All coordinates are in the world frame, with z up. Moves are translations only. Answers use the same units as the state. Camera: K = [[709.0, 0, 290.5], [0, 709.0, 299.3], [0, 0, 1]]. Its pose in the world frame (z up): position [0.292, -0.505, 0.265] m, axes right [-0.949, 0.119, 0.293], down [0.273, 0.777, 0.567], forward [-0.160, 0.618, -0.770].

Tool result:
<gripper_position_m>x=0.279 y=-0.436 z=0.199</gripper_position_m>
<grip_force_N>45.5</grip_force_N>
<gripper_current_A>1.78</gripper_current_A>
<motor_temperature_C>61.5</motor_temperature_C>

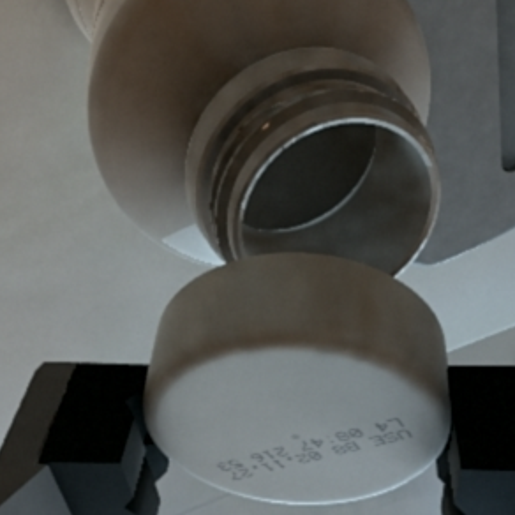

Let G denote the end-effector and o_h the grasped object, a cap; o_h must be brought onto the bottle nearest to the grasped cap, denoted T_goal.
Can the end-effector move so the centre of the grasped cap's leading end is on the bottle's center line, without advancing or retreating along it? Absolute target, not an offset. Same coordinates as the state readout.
x=0.267 y=-0.445 z=0.199
